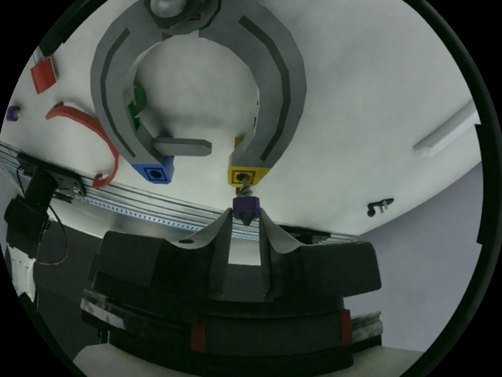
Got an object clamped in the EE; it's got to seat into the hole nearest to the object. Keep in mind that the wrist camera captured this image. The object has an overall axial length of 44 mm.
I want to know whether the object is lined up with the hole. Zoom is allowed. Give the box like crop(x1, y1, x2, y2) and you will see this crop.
crop(210, 120, 310, 220)
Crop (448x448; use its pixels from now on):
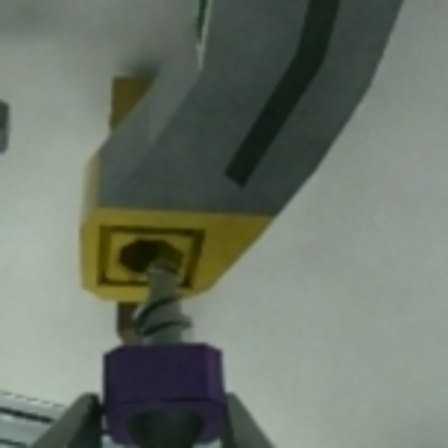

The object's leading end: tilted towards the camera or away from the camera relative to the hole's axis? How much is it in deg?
1° towards

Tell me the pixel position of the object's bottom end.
[162, 265]

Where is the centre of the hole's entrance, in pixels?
[148, 259]

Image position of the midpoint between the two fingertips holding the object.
[166, 385]

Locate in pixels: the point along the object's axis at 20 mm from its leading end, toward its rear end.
[163, 354]

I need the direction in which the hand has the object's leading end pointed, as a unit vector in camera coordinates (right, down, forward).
[-0.03, -0.85, 0.52]

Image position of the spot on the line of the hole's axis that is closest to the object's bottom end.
[148, 267]

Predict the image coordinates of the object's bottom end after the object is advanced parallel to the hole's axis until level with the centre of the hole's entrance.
[162, 257]
